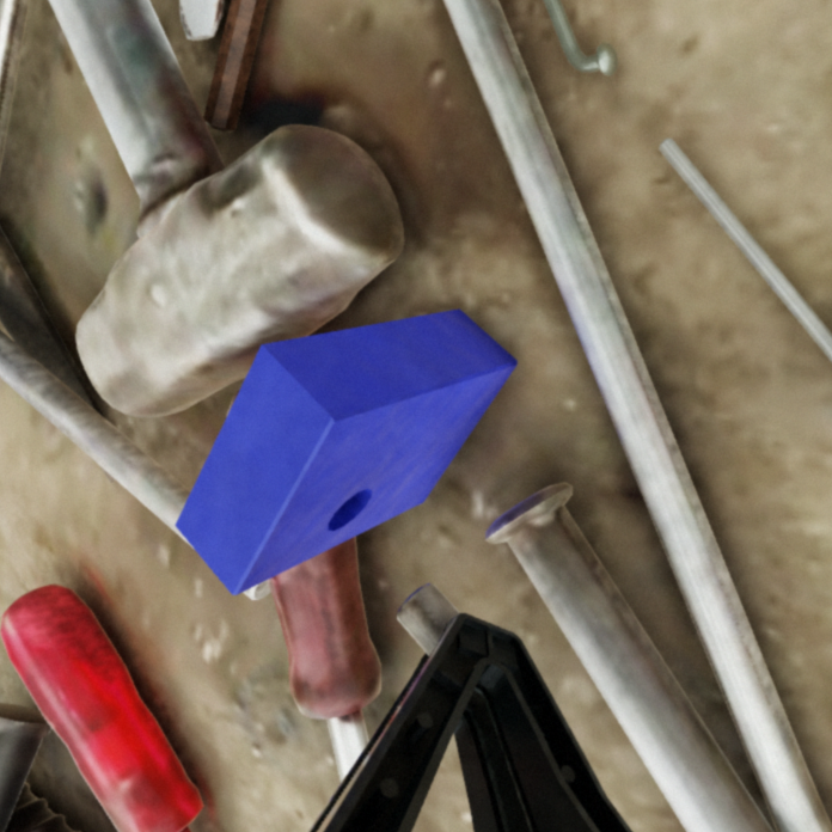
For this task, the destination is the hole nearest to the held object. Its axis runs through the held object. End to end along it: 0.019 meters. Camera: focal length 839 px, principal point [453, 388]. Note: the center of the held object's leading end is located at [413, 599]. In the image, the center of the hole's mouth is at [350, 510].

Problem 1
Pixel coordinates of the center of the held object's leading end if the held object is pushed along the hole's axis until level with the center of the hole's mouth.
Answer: [342, 522]

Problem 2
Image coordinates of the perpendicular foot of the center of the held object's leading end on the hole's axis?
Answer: [422, 587]

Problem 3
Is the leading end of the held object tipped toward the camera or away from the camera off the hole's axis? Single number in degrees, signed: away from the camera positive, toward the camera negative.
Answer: 4

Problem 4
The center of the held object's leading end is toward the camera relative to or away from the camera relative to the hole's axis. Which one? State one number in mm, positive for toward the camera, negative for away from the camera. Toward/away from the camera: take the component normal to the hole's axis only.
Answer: -2.5

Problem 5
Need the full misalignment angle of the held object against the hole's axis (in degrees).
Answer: 4°
